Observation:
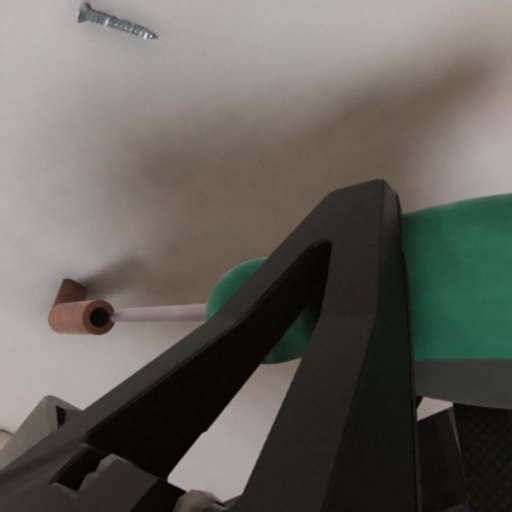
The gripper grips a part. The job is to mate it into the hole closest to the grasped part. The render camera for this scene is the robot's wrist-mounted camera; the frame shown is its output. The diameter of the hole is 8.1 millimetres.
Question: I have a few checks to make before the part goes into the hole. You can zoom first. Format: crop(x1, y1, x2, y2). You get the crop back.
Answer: crop(60, 270, 160, 370)
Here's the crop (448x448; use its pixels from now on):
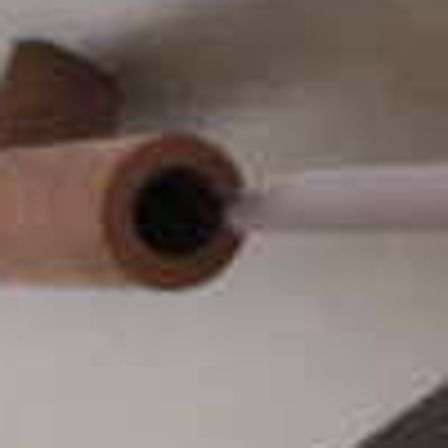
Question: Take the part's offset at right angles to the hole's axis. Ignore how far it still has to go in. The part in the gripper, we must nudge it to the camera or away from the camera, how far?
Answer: Away from the camera, 1.9 mm.
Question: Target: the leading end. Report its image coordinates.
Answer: (224, 205)
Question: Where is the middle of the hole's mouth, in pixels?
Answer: (177, 212)
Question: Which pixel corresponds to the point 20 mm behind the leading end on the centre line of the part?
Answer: (332, 201)
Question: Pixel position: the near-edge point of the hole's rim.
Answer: (133, 214)
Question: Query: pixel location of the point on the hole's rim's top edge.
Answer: (176, 167)
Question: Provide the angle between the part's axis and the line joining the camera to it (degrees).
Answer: 24.3
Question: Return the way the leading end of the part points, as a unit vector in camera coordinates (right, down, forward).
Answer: [-0.64, 0.11, 0.76]
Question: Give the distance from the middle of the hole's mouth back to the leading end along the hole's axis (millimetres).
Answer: 14.1
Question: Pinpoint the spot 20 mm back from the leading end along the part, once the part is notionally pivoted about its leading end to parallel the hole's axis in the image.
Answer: (333, 201)
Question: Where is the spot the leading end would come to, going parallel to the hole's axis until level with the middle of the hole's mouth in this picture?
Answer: (156, 208)
